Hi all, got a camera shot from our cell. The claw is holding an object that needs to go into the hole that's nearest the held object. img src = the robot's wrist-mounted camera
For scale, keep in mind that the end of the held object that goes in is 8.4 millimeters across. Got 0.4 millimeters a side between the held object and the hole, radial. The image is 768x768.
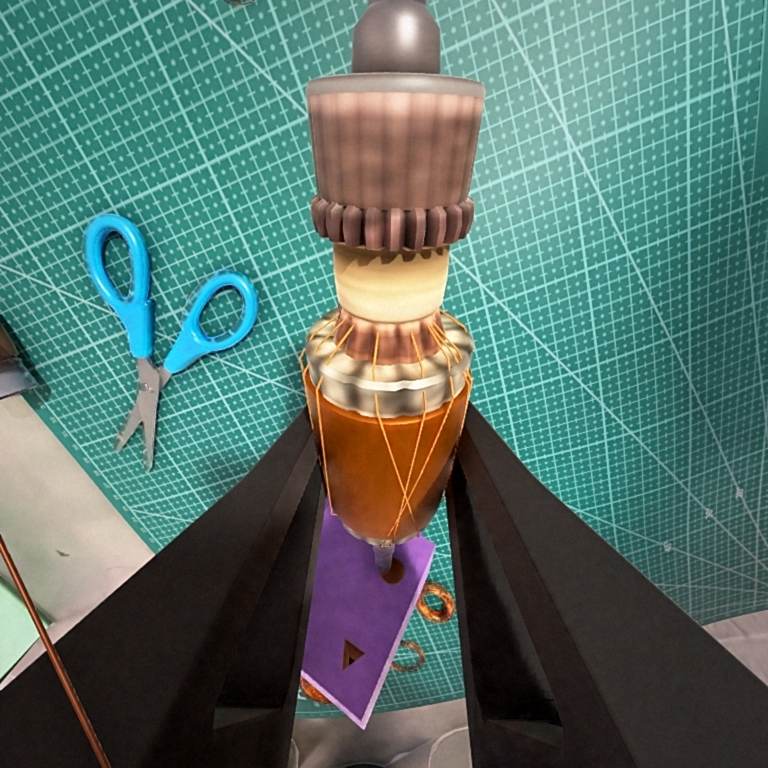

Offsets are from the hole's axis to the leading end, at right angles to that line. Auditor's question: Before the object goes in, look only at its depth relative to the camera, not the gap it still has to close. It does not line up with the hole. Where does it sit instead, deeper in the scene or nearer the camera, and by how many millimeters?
Deeper in the scene, 1.7 mm
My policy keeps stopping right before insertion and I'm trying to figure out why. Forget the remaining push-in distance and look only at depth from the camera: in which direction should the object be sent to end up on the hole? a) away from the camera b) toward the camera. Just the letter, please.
b
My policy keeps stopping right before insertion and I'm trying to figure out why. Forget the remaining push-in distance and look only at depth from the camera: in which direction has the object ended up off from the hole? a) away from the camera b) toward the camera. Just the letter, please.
a
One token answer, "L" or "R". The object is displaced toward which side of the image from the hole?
L
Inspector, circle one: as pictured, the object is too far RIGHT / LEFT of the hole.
Left
